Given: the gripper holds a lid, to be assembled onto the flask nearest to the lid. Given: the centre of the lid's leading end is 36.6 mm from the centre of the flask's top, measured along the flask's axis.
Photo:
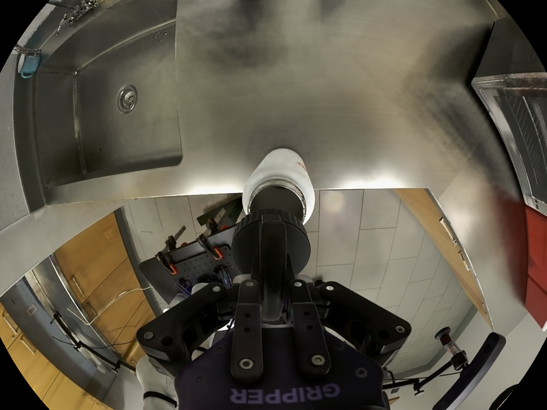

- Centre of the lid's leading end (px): [270, 241]
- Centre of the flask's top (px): [276, 212]
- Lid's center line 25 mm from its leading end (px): [270, 257]
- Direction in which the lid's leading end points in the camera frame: [-0.02, -0.38, 0.93]
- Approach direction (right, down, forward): [0.07, -0.36, 0.93]
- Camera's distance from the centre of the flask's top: 22.2 cm
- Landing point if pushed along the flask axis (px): [273, 224]
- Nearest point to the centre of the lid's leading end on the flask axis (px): [274, 228]
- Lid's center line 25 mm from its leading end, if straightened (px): [267, 256]

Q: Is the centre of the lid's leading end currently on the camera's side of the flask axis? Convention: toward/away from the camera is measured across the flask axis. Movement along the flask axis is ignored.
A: No

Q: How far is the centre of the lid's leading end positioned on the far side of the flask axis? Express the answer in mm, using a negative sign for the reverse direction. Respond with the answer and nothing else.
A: 14.4

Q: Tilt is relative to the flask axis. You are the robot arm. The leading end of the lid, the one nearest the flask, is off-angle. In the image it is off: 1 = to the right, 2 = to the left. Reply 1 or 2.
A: 2

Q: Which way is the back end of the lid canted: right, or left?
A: It's canted right.
